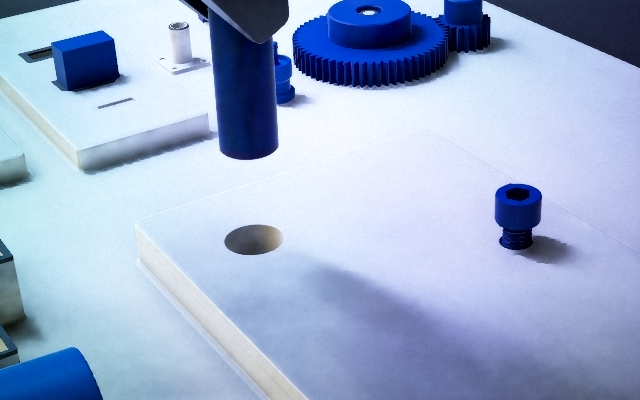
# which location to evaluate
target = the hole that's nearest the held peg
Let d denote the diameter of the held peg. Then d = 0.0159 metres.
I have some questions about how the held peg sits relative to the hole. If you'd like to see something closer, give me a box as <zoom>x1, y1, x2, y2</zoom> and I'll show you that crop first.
<zoom>120, 0, 470, 350</zoom>
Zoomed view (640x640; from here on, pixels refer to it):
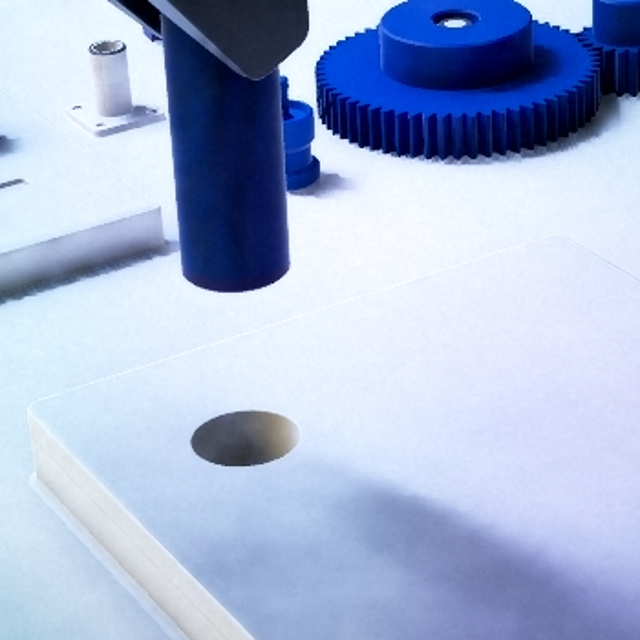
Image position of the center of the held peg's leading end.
(236, 269)
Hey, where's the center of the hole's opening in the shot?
(245, 437)
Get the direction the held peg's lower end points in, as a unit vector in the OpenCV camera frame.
[0.04, 0.87, 0.48]
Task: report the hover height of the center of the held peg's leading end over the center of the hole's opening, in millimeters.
31
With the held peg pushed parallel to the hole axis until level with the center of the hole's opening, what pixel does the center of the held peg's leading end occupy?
(252, 452)
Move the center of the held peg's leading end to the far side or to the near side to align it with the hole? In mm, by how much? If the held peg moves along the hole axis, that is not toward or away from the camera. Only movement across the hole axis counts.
5 mm to the far side
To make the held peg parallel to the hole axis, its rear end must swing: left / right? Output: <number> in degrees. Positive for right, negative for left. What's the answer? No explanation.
-1
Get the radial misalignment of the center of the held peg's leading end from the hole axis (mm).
5
